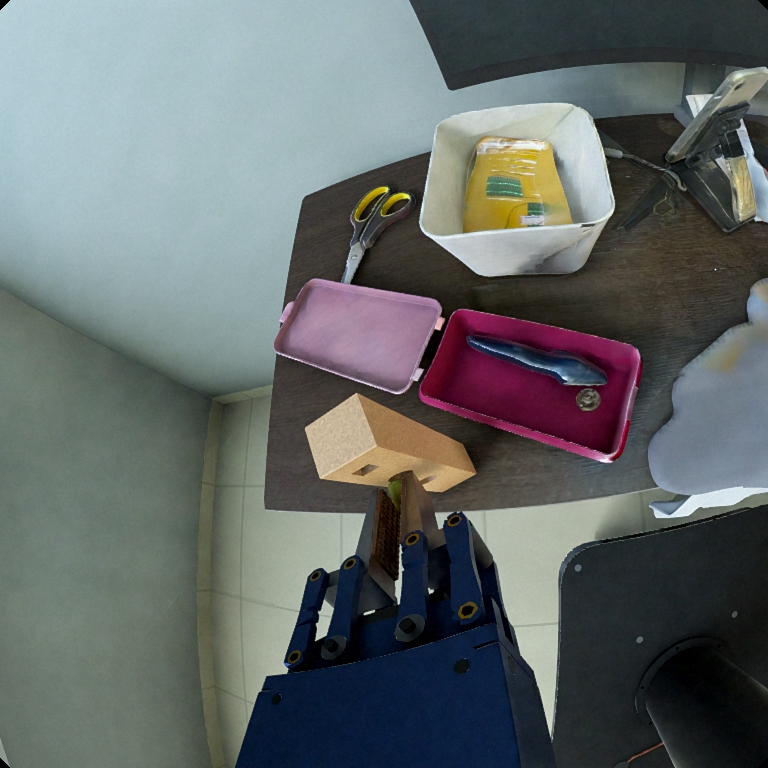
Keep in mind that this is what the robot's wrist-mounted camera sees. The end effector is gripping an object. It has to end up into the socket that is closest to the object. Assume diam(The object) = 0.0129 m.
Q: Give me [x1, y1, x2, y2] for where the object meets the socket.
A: [330, 430, 430, 530]
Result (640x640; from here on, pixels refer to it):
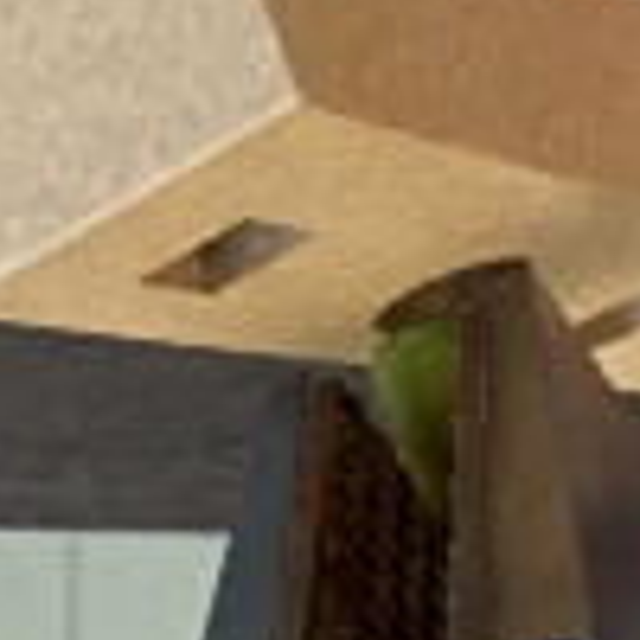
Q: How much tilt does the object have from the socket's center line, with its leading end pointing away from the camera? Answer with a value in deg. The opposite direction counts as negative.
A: 0.3
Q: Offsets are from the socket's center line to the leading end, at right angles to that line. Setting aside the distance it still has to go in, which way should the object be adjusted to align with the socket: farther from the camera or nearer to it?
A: Nearer
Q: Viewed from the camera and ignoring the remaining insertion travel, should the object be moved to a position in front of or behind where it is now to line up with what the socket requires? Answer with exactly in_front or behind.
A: in_front
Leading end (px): (432, 333)
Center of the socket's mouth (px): (453, 296)
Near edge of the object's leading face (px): (425, 315)
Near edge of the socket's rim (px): (444, 274)
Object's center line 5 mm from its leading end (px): (452, 383)
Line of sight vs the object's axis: 75.0 degrees
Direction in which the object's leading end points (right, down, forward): [-0.34, -0.80, 0.50]
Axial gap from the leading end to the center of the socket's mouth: 1.3 mm
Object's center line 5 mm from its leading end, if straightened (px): (453, 383)
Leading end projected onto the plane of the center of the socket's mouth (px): (427, 319)
